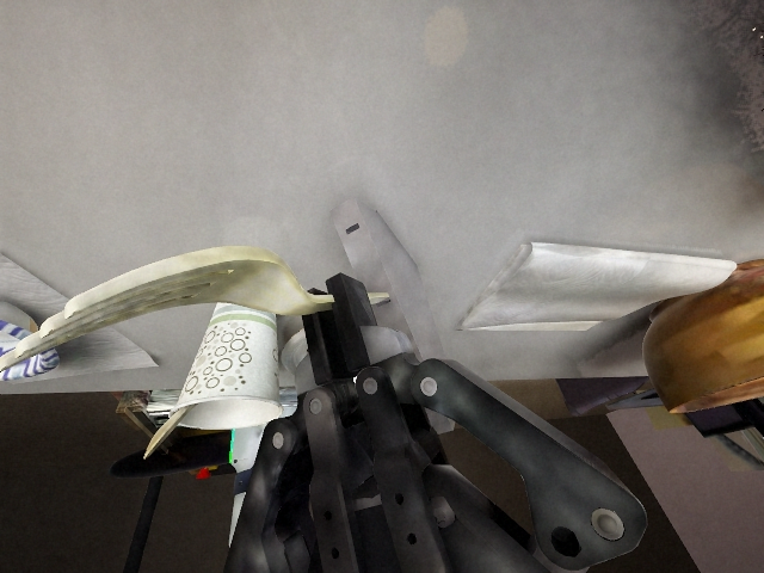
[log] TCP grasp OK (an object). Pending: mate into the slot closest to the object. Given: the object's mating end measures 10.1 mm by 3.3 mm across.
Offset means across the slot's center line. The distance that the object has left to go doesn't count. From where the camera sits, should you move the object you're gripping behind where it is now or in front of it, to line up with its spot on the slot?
Behind
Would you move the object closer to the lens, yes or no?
No
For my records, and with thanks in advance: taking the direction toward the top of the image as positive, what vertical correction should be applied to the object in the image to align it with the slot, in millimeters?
-3 mm
